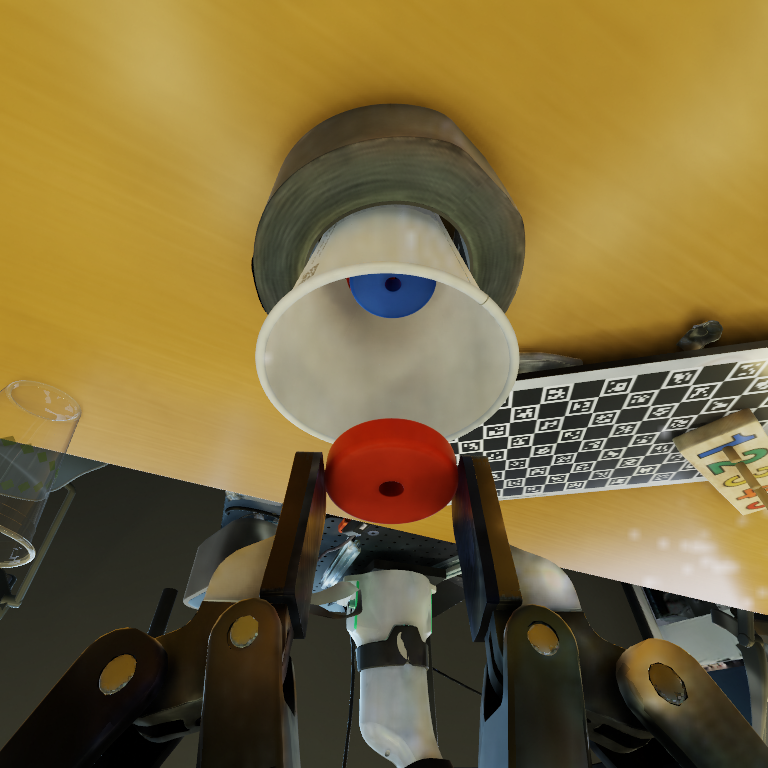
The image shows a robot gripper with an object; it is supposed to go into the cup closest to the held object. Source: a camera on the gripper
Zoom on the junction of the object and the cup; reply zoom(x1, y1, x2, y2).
zoom(200, 140, 610, 550)
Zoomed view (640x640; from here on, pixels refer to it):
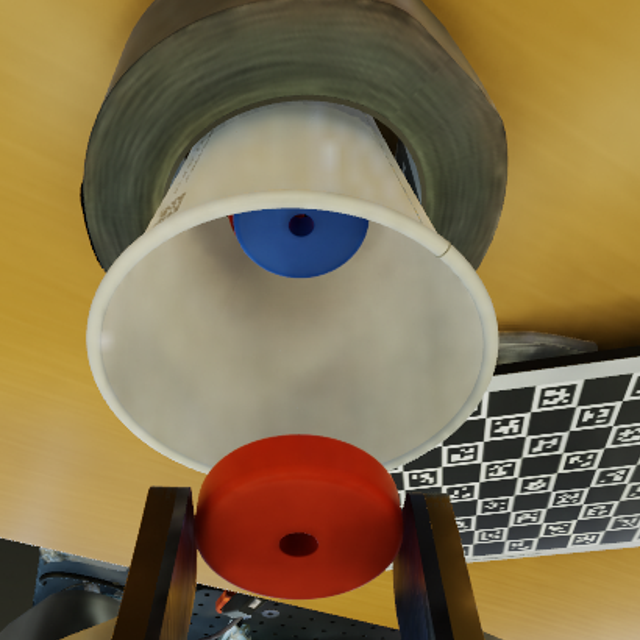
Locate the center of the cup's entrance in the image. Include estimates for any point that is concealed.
(293, 374)
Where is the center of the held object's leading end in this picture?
(298, 501)
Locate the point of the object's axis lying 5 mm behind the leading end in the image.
(298, 522)
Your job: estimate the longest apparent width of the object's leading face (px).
197 px
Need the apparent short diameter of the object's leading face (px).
130 px
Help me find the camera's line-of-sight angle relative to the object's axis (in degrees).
50°
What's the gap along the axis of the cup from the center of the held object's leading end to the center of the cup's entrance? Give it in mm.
33 mm
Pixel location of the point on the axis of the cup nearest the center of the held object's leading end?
(295, 499)
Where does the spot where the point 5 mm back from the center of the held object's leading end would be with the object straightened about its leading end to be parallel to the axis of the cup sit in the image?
(298, 524)
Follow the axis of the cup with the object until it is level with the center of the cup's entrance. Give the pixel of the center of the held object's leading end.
(295, 376)
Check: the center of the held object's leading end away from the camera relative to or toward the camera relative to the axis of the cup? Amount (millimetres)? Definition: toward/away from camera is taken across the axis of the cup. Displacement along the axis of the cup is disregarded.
away, 1 mm
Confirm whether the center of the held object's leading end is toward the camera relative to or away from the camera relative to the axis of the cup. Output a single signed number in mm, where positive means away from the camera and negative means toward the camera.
1
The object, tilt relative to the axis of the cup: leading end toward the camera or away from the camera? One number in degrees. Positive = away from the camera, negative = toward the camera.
7
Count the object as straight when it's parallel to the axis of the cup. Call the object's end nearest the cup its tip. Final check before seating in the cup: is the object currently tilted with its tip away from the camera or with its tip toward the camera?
It is tilted with its tip 7° away from the camera.
